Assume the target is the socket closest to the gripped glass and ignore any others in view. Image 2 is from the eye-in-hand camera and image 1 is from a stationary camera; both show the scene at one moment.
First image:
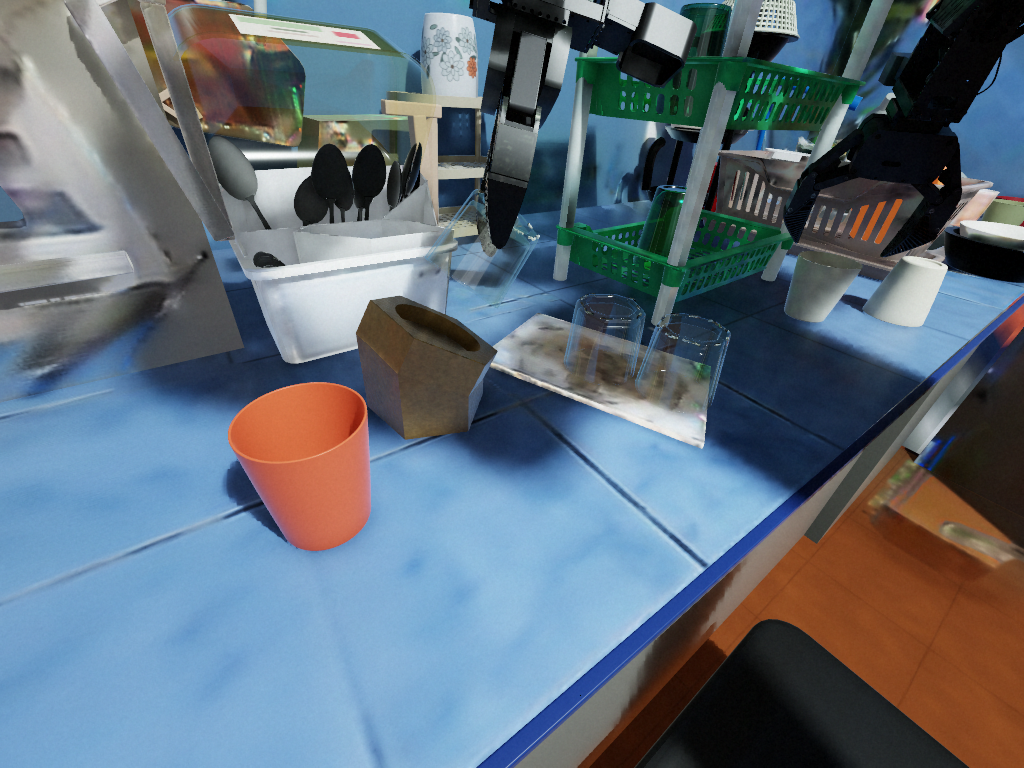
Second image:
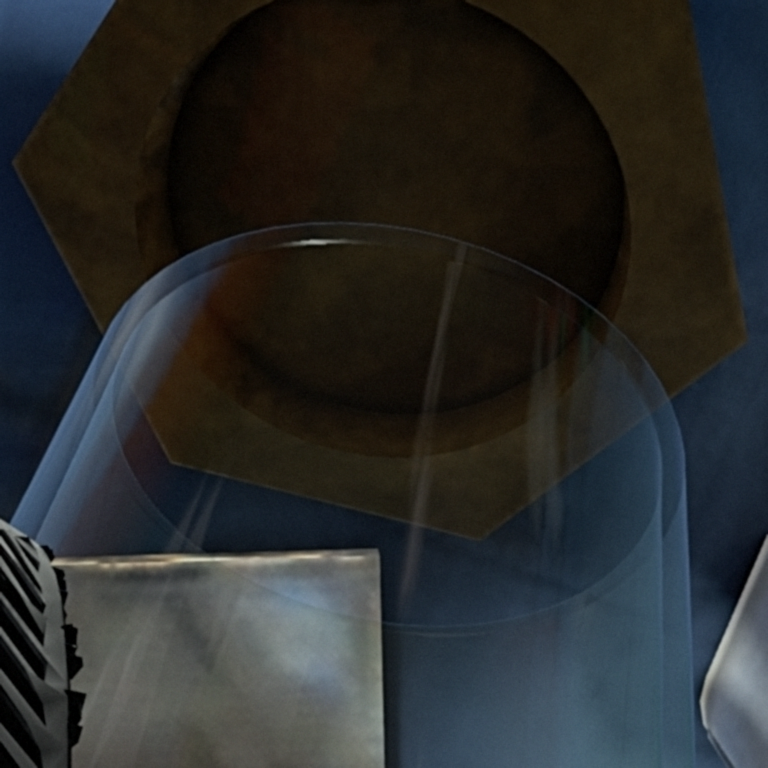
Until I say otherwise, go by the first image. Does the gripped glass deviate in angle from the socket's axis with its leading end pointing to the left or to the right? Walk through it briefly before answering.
Leading end at (461, 283)
30 mm back along its center line: (481, 253)
If it were straight, that would be at (477, 251)
The difference has a component of 4.6 px to the right
At about 1.22 px/mm, that's 4.6 / 1.22 = 3.8 mm
Its back end leans asin(3.8 / 30) = 7° that way, so its leading end points to the left
=> left
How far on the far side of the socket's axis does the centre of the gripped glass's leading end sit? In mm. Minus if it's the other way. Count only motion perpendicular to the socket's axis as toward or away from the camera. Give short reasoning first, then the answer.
The first image: leading end at (461, 283), socket at (439, 327)
The second image: leading end at (377, 470), socket at (374, 252)
Let g be the gap along the axis, d the offset away from the first image's camera, and s the offset to the right in the first image
s ≈ 0.8 mm
In the first image it looks 41.6 mm out along the axis: 0.97 g + 0.26 d = 41.6
In the second image it looks 11.3 mm across the axis (right is positive): 0.79 d - 0.61 s = 11.3
Solving: g = 38.9 mm, d = 14.9 mm
=> 14.9
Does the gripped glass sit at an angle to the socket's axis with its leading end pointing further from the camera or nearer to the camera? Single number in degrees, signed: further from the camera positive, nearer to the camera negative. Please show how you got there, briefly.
If it were straight, the gripped glass would be seen about 81° from end-on
It's seen about 92° from end-on
Its back end leans 92 - 81 = 11° further from the camera, so its leading end points nearer to the camera
=> -11
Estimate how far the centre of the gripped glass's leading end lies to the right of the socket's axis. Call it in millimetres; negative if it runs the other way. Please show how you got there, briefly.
Leading end at (461, 283), socket at (439, 327)
Gap along the axis ≈ 39.1 mm
Pushed straight in, it lands at (442, 323)
Its miss has a component of 1.0 px to the right
Scale that way ≈ 1.18 px/mm
Offset = 1.0 / 1.18 = 0.8 mm
=> 0.8
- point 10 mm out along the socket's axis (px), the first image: (444, 316)
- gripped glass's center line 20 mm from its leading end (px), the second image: (347, 604)
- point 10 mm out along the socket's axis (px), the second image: (363, 278)
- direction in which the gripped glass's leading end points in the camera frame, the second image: [0.17, -0.68, 0.72]
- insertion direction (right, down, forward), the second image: [0.15, -0.50, 0.85]
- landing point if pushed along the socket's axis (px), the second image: (416, 330)
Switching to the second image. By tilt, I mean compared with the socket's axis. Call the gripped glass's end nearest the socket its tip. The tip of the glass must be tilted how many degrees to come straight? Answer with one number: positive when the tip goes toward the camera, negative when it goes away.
-12°
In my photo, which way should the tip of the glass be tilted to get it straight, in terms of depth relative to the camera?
Away from the camera
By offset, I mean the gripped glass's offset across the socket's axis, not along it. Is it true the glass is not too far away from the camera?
No
